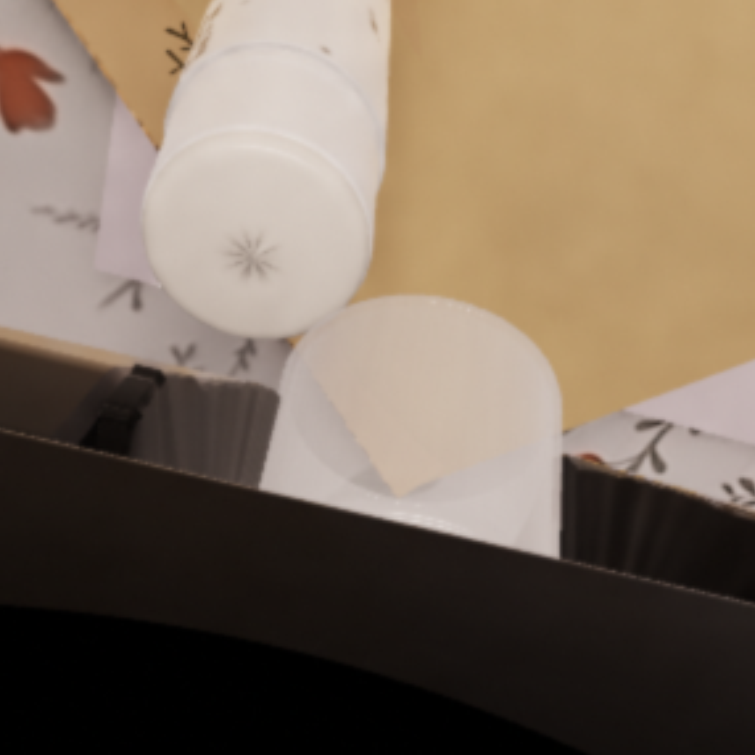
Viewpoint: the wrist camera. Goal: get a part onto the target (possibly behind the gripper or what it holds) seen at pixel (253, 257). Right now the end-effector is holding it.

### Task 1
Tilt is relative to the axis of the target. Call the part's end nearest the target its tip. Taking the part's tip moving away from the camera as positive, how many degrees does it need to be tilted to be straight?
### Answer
5°
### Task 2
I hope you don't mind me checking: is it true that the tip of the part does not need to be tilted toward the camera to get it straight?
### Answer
Yes
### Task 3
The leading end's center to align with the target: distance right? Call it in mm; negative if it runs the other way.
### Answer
-17.1
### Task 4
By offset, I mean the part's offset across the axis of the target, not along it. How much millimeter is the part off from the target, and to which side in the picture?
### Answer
17.1 mm to the right
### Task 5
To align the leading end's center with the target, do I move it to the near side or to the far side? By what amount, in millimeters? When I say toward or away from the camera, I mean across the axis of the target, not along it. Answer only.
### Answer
4.9 mm to the near side
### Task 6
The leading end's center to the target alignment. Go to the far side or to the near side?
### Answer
near side
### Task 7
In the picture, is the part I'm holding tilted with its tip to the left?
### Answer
No
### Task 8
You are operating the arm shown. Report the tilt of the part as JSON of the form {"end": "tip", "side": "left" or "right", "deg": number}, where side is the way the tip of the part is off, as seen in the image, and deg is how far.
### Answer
{"end": "tip", "side": "right", "deg": 4}
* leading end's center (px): [420, 409]
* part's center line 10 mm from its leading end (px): [410, 486]
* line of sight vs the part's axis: 42°
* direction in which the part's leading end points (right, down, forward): [0.08, -0.73, 0.68]
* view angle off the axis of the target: 31°
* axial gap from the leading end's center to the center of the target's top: 15.5 mm
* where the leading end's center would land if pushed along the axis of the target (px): [419, 317]
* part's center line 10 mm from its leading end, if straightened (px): [421, 480]
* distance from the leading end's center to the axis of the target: 17.8 mm
